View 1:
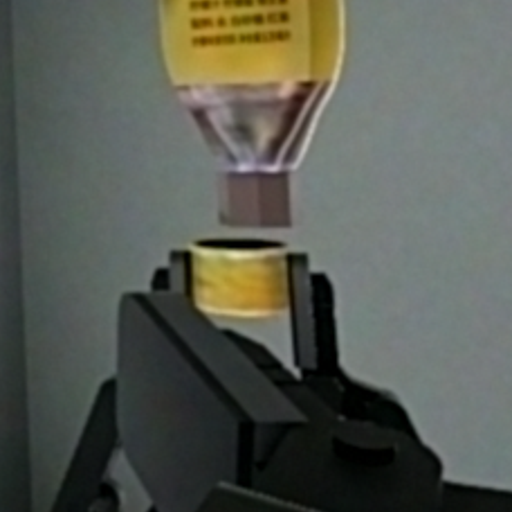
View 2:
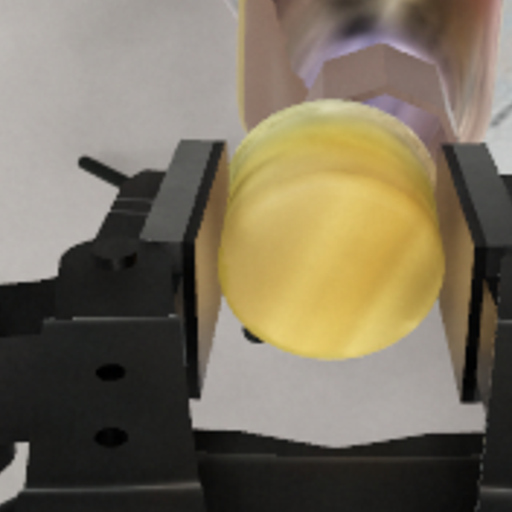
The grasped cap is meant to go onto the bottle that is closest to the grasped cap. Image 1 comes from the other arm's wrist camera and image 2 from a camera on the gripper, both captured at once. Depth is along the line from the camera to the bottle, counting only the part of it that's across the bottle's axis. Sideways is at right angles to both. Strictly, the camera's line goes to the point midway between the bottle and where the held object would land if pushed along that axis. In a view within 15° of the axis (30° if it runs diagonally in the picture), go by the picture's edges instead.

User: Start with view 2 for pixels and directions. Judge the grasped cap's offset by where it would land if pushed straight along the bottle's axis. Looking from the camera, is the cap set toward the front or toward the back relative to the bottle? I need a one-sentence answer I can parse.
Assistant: It is set toward the back.
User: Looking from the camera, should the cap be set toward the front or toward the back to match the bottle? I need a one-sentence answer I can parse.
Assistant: It should be set toward the front.
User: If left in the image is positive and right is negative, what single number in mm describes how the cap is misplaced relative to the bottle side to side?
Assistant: +8 mm
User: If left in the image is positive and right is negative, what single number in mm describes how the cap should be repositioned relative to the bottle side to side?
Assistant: -8 mm
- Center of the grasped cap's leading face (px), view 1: [238, 243]
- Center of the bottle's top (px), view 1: [260, 224]
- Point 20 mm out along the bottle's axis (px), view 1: [263, 282]
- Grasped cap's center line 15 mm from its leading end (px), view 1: [240, 286]
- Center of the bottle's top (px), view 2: [380, 162]
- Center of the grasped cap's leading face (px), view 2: [331, 195]
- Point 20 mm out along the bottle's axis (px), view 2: [385, 228]
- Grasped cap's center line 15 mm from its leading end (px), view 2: [331, 248]
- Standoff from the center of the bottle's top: 7 mm
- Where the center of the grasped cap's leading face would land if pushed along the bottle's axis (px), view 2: [331, 173]
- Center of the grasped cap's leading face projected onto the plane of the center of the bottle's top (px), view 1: [237, 223]
